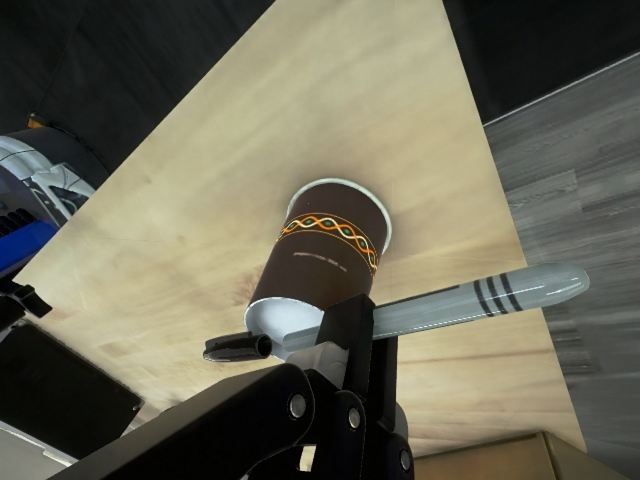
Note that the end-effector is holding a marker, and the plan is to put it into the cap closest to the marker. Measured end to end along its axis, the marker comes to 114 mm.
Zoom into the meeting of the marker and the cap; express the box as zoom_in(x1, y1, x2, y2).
zoom_in(220, 290, 350, 420)
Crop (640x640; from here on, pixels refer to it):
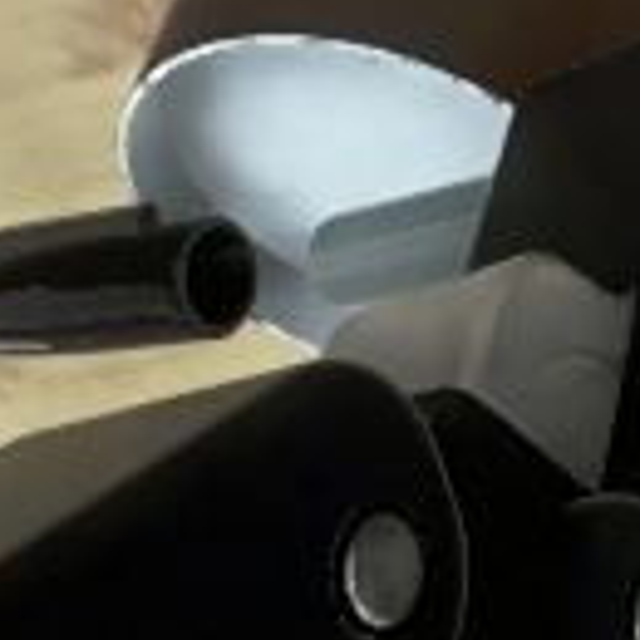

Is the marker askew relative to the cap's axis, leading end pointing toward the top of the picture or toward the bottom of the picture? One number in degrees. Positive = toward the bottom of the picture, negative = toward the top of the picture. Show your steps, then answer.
Leading end at (343, 260)
10 mm back along its center line: (409, 244)
If it were straight, that would be at (421, 248)
The difference has a component of 5.9 px toward the top of the picture
At about 10.89 px/mm, that's 5.9 / 10.89 = 0.5 mm
Its tail end leans asin(0.5 / 10) = 3° that way, so its leading end points toward the bottom of the picture
Final answer: 3

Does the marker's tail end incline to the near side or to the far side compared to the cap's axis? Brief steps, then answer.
Leading end at (343, 260)
10 mm back along its center line: (409, 244)
If it were straight, that would be at (421, 248)
The difference has a component of 10.4 px to the near side
At about 6.19 px/mm, that's 10.4 / 6.19 = 1.7 mm
Its tail end leans asin(1.7 / 10) = 10° that way, so its leading end points to the far side
Final answer: Near side

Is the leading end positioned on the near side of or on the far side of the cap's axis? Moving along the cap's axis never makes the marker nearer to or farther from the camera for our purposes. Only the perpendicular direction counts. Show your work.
Leading end at (343, 260), cap at (219, 275)
Gap along the axis ≈ 19.7 mm
Pushed straight in, it lands at (204, 279)
Its miss has a component of 15.2 px to the near side
Scale that way ≈ 6.66 px/mm
Offset = 15.2 / 6.66 = 2.3 mm
Final answer: Near side
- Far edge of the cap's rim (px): (252, 271)
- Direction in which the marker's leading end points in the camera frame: [-0.71, 0.38, 0.59]
